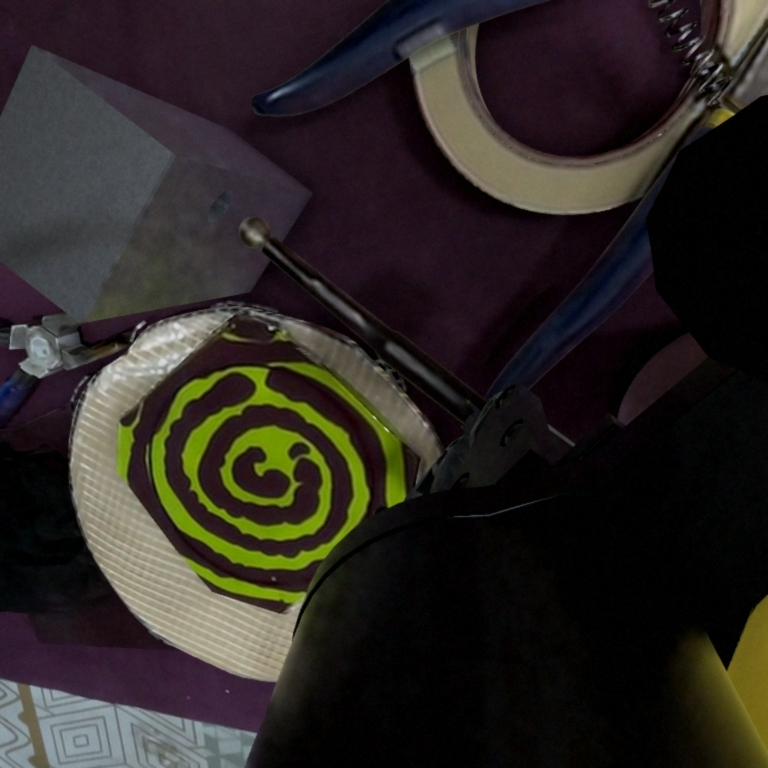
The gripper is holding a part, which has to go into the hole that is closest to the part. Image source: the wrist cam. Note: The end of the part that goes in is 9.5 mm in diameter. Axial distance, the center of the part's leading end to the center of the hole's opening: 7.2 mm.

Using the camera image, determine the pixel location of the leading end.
(242, 222)
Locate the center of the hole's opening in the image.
(220, 206)
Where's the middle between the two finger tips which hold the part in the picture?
(469, 400)
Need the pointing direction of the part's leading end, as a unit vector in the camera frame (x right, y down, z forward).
[-0.78, -0.62, -0.07]
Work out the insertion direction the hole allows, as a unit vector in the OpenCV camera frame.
[-0.79, -0.61, 0.02]
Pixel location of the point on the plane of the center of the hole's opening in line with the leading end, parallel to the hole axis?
(224, 208)
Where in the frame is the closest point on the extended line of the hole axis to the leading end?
(239, 221)
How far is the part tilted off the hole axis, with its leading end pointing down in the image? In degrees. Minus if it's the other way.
-1
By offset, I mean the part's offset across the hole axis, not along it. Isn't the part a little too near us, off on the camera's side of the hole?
No
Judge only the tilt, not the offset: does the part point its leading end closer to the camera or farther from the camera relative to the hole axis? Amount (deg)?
closer, 5°
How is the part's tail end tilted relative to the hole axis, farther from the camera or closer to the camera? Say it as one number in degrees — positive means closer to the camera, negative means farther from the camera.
-5
